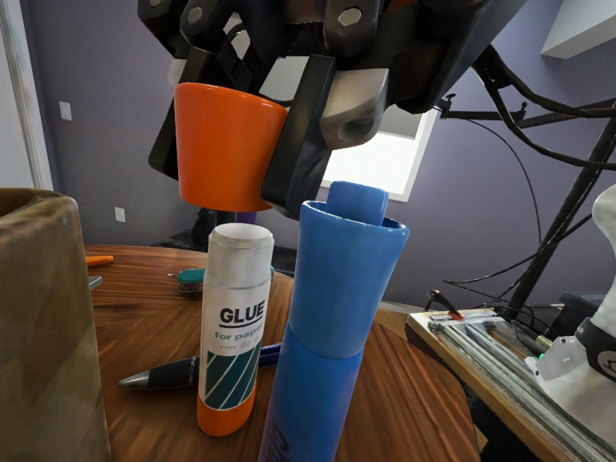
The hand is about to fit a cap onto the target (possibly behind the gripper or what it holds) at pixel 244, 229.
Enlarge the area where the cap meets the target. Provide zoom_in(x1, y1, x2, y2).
zoom_in(0, 30, 340, 370)
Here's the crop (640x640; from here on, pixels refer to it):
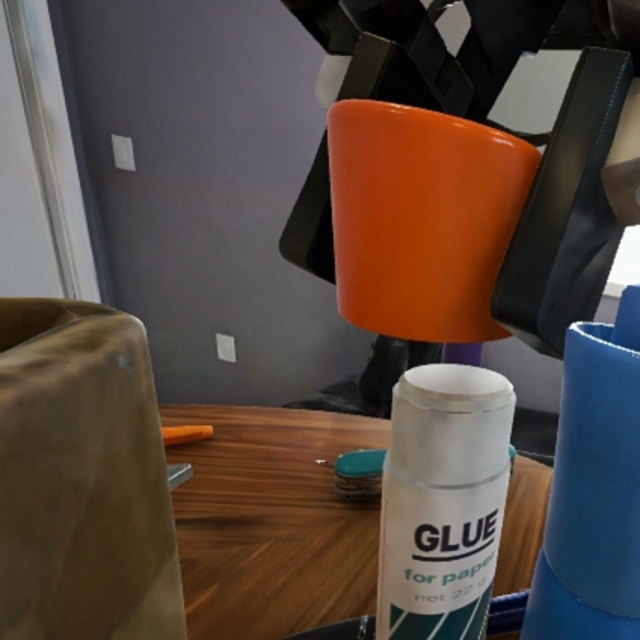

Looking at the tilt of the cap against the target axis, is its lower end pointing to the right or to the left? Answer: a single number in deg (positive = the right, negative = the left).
2

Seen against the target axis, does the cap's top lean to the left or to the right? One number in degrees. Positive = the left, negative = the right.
2

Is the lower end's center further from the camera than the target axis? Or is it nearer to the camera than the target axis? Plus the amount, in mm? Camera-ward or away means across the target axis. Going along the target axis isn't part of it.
nearer, 14.1 mm

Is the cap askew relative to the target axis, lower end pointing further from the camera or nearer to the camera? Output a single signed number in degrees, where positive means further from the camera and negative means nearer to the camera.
6
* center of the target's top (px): (459, 376)
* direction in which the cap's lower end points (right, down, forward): [-0.16, 0.91, 0.37]
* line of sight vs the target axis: 72 degrees
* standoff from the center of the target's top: 14.5 mm
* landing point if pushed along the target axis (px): (433, 399)
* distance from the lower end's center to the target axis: 14.8 mm
